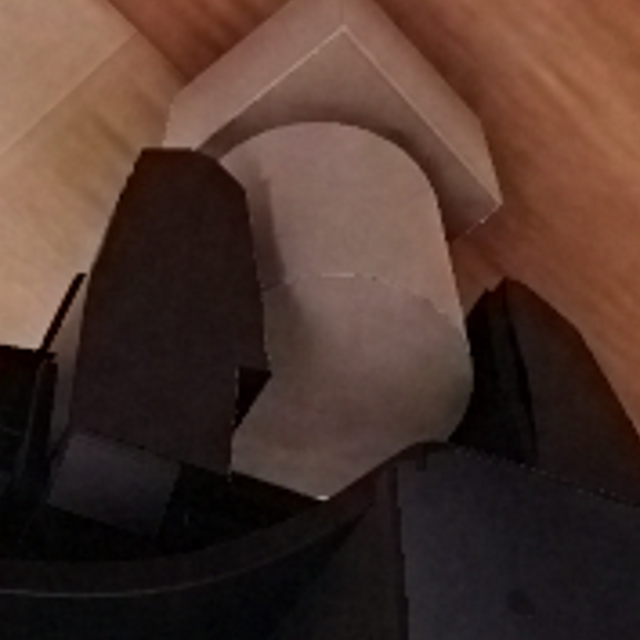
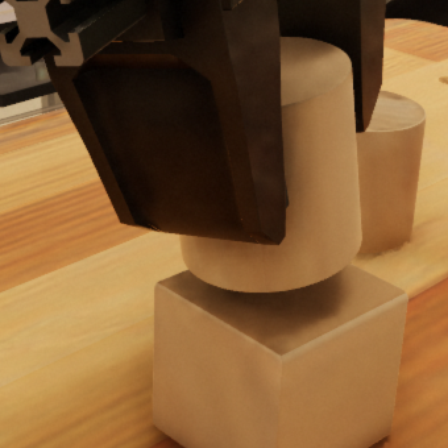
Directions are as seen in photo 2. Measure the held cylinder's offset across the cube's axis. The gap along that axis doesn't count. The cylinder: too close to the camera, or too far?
Too far
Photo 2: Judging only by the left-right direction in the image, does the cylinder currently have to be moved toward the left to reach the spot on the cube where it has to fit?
No
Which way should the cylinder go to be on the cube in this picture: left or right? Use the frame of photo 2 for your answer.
right
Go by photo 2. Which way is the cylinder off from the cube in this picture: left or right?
left
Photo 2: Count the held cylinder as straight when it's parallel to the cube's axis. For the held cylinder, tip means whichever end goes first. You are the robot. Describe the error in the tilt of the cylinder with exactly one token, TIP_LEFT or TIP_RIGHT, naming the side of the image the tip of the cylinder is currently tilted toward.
TIP_RIGHT
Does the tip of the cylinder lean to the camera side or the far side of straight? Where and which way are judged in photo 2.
It leans to the far side, by 4°.
